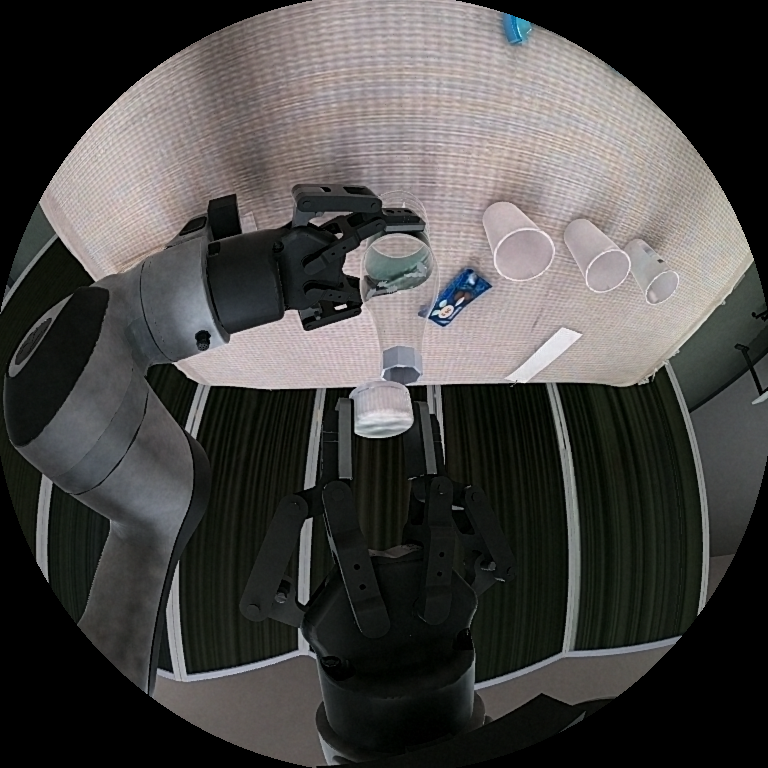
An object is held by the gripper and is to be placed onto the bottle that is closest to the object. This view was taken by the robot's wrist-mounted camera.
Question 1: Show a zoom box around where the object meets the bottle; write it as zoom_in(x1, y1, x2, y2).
zoom_in(300, 300, 460, 460)
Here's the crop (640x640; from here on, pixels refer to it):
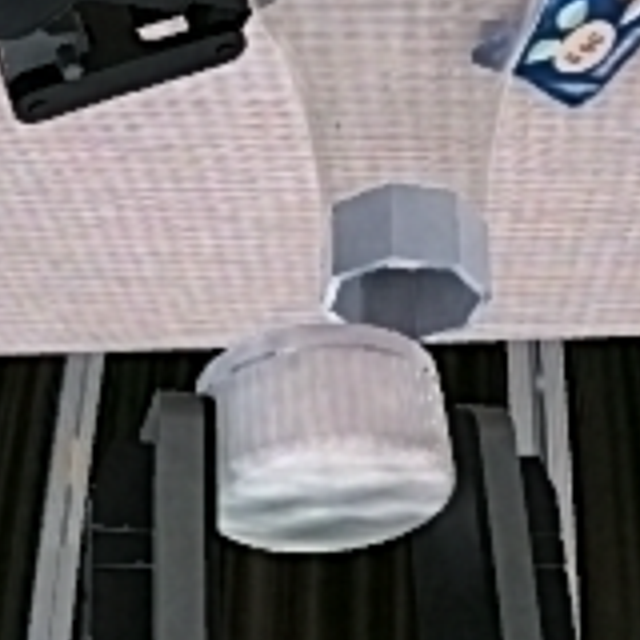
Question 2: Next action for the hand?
Swing the object's rear end 7 degrees left and 4 degrees to the far side, pivoting on its leading end. Move the object 12.2 mm right and 15.0 mm to the far side. Then push it straight on.
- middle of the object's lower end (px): (316, 389)
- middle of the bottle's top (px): (405, 303)
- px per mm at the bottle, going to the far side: 3.3
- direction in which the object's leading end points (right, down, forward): [-0.10, -0.83, 0.54]
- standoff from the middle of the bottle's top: 21.8 mm
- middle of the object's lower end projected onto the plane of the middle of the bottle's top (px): (321, 248)
